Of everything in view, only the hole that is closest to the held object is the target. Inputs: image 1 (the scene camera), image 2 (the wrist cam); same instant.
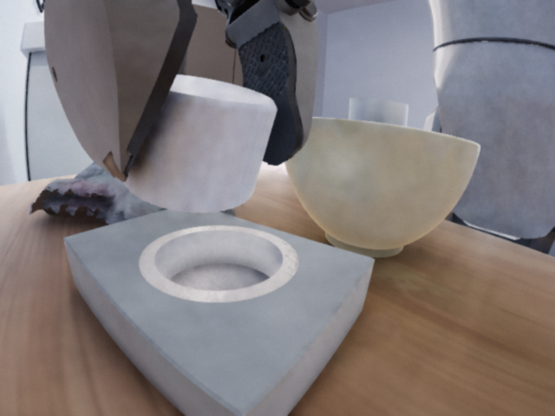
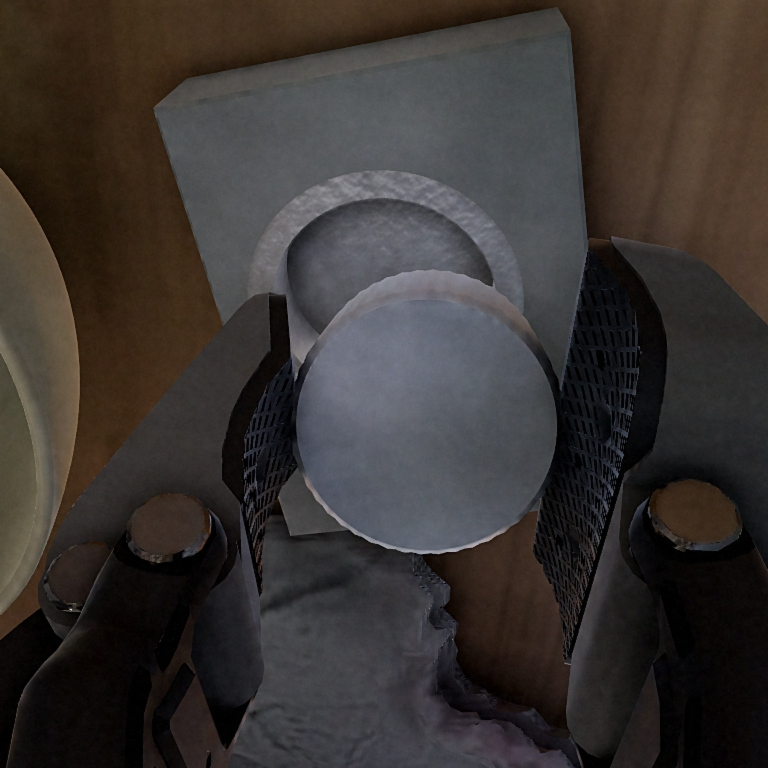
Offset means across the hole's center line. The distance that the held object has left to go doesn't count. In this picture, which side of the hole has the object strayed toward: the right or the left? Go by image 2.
It has strayed toward the right.
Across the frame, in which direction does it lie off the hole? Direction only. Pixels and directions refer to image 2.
right
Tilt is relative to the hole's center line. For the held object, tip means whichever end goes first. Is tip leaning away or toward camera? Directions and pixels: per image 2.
away
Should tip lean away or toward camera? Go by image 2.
toward
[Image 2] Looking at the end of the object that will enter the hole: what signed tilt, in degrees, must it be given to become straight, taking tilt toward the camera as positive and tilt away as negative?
18°
